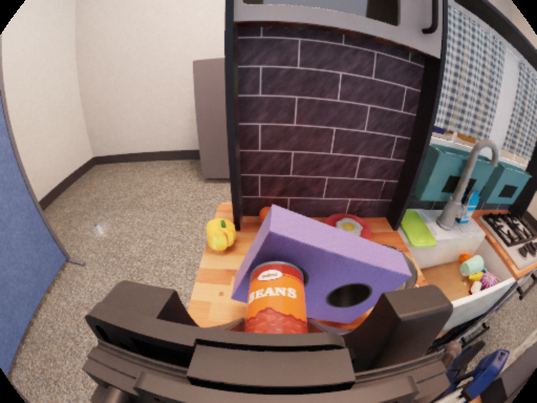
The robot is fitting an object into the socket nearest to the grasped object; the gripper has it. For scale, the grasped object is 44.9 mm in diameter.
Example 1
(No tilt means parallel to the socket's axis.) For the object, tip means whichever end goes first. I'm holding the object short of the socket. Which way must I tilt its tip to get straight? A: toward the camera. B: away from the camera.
A
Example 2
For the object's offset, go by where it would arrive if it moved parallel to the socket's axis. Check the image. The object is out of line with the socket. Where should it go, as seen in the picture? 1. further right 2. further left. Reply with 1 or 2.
1
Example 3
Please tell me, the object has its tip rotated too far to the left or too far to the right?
Too far to the left.
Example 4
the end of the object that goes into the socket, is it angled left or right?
left
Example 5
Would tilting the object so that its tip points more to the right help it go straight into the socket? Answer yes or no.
yes
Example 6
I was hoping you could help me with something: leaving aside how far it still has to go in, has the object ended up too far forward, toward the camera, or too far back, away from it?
forward
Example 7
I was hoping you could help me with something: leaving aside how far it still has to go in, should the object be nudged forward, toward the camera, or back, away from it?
back
